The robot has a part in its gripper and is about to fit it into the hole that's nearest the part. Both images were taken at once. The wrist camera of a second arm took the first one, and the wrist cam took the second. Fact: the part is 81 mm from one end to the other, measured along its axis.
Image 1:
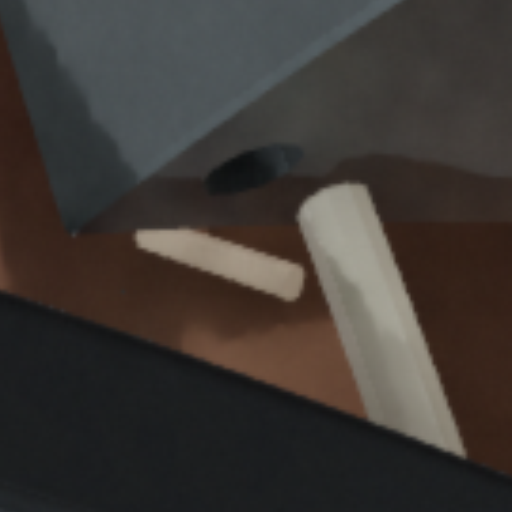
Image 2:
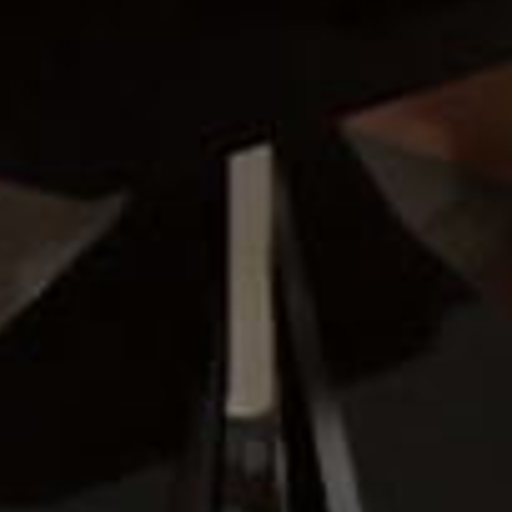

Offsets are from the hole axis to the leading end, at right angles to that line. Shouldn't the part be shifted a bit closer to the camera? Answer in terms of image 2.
Yes
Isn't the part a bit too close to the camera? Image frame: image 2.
No
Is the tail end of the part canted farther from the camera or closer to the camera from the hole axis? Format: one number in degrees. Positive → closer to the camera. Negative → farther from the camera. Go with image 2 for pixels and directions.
3.3
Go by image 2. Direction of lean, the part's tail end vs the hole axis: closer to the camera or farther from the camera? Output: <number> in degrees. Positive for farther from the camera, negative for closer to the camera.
-3.3
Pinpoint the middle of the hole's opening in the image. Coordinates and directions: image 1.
(252, 170)
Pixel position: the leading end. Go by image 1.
(331, 201)
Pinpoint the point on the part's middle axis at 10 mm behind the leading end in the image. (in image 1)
(390, 361)
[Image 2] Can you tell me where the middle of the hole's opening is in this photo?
(233, 454)
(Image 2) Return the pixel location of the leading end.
(243, 404)
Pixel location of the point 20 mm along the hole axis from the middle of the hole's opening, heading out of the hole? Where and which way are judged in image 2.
(267, 270)
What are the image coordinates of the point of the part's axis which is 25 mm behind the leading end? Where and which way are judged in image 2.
(246, 175)
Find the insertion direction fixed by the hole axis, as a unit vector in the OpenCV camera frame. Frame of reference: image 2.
[-0.12, 0.86, 0.50]
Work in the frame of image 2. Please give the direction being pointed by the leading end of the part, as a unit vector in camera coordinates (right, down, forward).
[0.02, 0.85, 0.53]
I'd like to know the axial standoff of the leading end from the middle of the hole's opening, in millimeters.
2.5 mm
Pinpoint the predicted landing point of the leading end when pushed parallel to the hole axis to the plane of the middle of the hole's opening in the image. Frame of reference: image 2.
(239, 426)
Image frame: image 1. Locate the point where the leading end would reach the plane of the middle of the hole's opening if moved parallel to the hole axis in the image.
(317, 161)
